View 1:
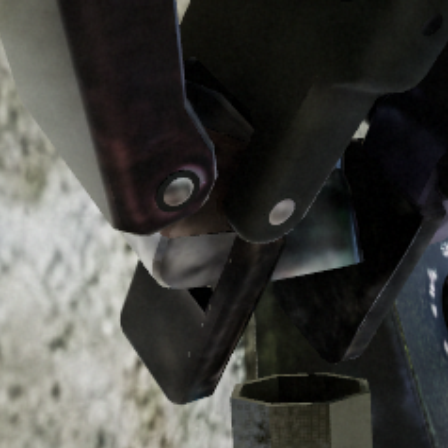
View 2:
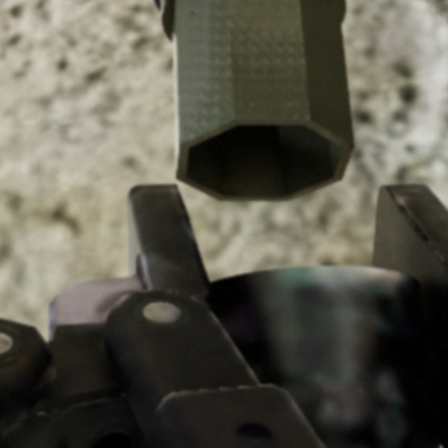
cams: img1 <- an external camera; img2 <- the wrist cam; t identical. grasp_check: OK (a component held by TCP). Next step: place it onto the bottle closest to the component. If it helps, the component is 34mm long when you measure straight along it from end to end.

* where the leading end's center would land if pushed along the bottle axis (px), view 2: (289, 166)
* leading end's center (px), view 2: (299, 296)
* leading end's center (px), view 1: (274, 277)
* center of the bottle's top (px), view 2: (262, 163)
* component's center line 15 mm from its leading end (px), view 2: (310, 409)
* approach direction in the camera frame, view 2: [0.05, -0.88, 0.48]
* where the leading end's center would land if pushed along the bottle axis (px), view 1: (280, 391)

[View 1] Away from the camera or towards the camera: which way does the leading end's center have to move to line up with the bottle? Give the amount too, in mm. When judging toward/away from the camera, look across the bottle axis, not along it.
away, 2.0 mm

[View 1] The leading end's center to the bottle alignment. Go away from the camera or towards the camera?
away
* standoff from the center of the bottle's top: 19.9 mm
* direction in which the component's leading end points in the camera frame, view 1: [0.19, 0.98, 0.05]

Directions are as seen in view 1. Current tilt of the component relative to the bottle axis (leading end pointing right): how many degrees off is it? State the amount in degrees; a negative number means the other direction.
7.7

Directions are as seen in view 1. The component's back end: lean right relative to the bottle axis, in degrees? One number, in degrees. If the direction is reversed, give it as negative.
-7.7
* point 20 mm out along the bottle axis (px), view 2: (270, 294)
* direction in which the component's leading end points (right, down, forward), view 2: [-0.01, -0.94, 0.35]
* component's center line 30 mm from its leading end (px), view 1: (241, 103)
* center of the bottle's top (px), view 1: (299, 388)
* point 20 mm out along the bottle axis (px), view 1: (294, 274)
